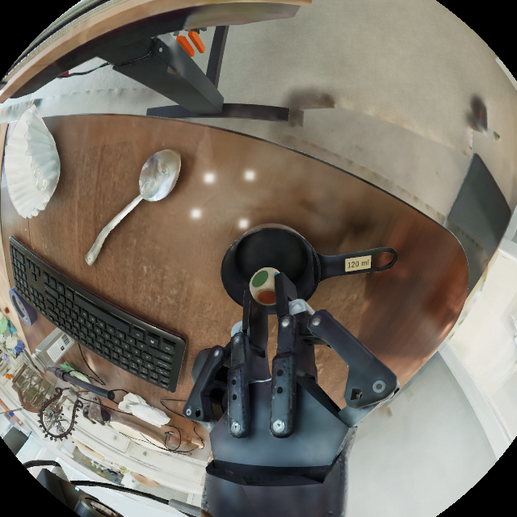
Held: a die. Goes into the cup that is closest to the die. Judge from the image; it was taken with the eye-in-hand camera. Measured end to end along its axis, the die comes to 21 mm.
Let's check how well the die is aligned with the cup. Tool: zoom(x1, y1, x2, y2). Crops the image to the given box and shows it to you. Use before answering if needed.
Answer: zoom(190, 200, 350, 360)
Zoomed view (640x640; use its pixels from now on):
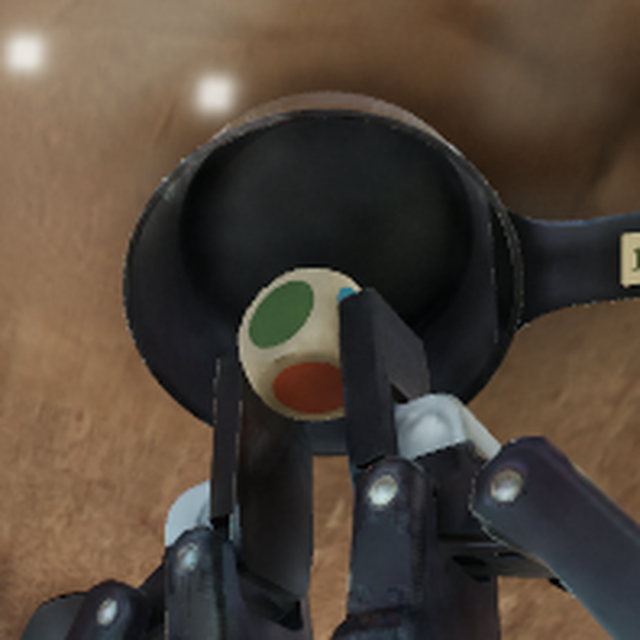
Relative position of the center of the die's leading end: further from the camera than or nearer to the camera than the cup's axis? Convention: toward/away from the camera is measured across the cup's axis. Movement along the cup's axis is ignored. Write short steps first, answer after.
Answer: Leading end at (313, 304), cup at (321, 299)
Gap along the axis ≈ 10.3 mm
Pushed straight in, it lands at (315, 282)
Its miss has a component of 17.3 px nearer to the camera
Scale that way ≈ 4.29 px/mm
Offset = 17.3 / 4.29 = 4.0 mm
Final answer: nearer
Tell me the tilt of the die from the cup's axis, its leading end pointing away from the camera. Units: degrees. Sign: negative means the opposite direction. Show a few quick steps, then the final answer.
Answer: Leading end at (313, 304)
20 mm back along its center line: (312, 383)
If it were straight, that would be at (310, 356)
The difference has a component of 30.1 px further from the camera
At about 4.75 px/mm, that's 30.1 / 4.75 = 6.3 mm
Its tail end leans asin(6.3 / 20) = 18° that way, so its leading end points nearer to the camera
Final answer: -18
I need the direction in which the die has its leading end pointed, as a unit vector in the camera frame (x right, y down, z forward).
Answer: [0.04, -0.65, 0.75]
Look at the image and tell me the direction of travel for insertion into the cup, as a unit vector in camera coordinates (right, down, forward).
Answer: [0.07, -0.38, 0.92]
